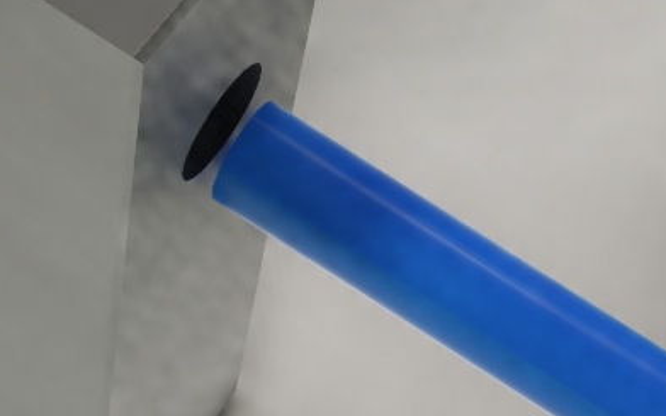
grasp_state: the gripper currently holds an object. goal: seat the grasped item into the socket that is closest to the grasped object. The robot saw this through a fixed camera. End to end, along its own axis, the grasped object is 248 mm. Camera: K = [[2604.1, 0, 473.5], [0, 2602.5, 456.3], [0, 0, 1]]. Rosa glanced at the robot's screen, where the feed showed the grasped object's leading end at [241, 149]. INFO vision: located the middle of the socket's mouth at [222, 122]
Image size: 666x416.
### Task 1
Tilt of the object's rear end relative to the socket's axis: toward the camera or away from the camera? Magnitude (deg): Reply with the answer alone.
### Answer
toward, 1 deg
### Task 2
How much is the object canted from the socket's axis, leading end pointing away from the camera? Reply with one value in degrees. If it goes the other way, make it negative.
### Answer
+1
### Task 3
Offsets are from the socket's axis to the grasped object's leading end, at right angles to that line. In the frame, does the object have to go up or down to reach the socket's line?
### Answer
It has to go up in the frame.
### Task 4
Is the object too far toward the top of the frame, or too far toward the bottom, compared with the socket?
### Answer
Too far toward the bottom
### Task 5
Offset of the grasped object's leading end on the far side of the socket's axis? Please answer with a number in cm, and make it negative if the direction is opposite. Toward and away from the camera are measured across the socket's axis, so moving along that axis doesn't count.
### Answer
+0.38
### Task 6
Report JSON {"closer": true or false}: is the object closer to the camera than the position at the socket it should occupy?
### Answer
{"closer": false}
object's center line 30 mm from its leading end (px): [600, 382]
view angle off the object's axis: 77 deg
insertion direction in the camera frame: [-0.84, -0.54, 0.08]
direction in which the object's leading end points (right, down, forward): [-0.83, -0.55, 0.10]
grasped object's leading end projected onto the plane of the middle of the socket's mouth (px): [226, 139]
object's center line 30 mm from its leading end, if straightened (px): [602, 379]
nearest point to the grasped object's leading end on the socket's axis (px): [237, 131]
